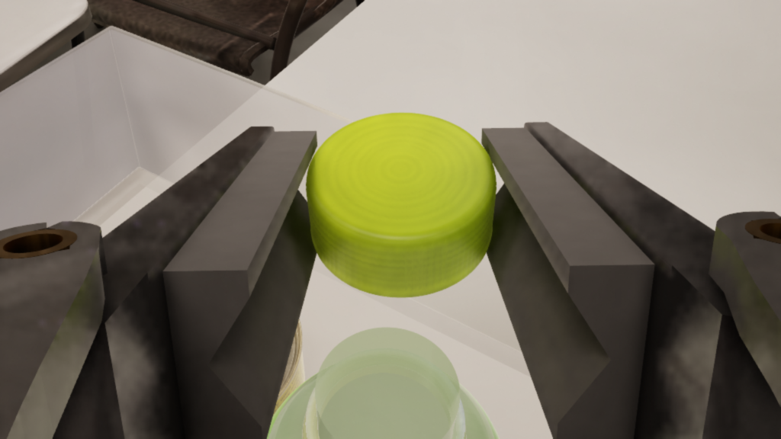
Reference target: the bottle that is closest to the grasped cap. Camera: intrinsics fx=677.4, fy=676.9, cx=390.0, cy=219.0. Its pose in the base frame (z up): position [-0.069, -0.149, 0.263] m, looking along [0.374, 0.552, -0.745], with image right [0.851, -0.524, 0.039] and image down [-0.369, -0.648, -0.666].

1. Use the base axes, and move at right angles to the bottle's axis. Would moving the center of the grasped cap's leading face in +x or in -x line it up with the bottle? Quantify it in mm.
-x, 10.9 mm
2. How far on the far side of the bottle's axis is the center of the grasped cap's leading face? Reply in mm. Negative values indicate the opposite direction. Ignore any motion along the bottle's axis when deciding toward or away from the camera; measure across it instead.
18.5
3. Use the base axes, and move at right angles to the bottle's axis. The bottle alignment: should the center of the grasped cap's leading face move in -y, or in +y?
-y
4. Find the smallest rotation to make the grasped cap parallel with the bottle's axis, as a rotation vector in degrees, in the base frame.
[2, 3, 0]
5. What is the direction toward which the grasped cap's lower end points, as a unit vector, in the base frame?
[0.05, -0.03, -1.00]
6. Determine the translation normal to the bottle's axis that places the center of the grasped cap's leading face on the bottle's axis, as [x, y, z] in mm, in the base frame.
[-10.9, -15.0, 0.0]
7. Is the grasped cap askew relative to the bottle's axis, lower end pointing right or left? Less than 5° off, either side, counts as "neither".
neither
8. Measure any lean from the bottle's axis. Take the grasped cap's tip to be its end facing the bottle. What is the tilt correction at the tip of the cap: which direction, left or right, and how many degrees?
Left, 3°
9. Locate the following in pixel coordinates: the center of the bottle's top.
(387, 388)
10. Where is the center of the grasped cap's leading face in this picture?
(401, 224)
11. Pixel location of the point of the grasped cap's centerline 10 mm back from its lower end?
(400, 182)
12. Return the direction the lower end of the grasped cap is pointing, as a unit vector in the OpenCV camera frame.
[0.02, 0.67, 0.74]
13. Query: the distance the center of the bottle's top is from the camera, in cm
12.3 cm
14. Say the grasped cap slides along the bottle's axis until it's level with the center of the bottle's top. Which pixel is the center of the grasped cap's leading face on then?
(395, 302)
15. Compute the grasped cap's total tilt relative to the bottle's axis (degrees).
3°
